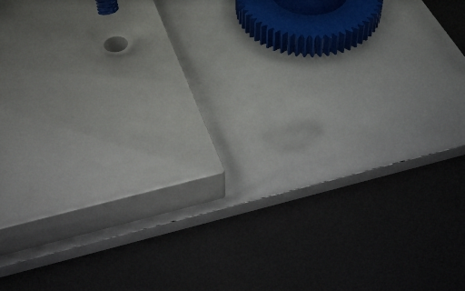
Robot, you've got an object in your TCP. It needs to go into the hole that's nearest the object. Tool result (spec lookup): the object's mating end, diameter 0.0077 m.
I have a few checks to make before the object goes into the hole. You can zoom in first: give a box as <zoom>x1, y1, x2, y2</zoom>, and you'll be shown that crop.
<zoom>60, 0, 190, 130</zoom>
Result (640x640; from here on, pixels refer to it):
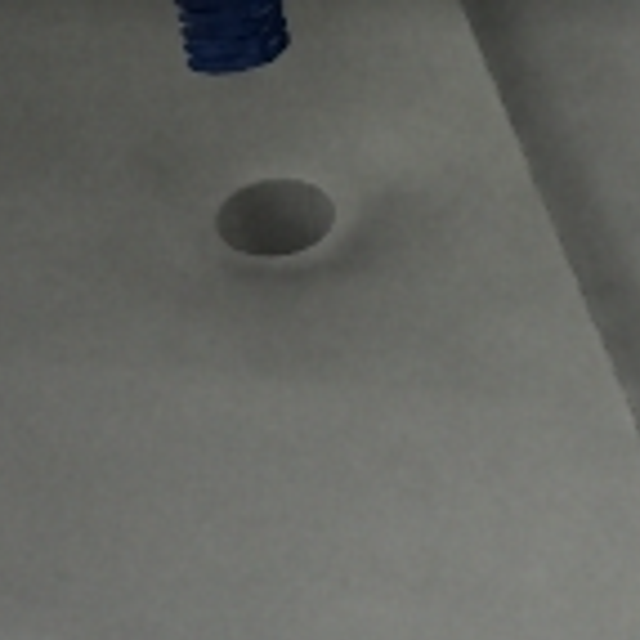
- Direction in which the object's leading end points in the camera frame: [0.12, 0.85, 0.51]
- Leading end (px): (239,54)
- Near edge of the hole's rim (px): (281,253)
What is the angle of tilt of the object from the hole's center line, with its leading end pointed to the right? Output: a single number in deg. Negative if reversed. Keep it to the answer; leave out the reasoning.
3
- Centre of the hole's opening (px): (275,215)
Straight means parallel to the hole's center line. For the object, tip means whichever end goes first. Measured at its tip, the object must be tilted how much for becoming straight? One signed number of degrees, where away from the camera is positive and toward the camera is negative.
+18°
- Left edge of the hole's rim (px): (217,222)
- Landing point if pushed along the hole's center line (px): (270,261)
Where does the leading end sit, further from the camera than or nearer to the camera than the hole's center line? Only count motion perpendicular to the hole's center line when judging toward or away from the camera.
Nearer
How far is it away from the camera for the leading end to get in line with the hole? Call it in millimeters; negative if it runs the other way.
5.3
